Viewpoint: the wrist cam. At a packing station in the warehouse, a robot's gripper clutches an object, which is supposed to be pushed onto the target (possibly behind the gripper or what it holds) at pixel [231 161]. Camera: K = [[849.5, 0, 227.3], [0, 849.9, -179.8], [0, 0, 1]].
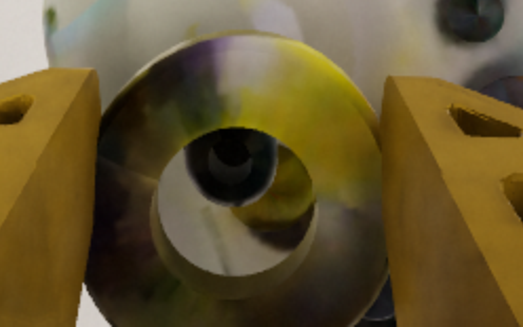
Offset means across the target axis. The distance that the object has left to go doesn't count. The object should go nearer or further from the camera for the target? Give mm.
Nearer, 2 mm.

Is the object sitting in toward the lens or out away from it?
out
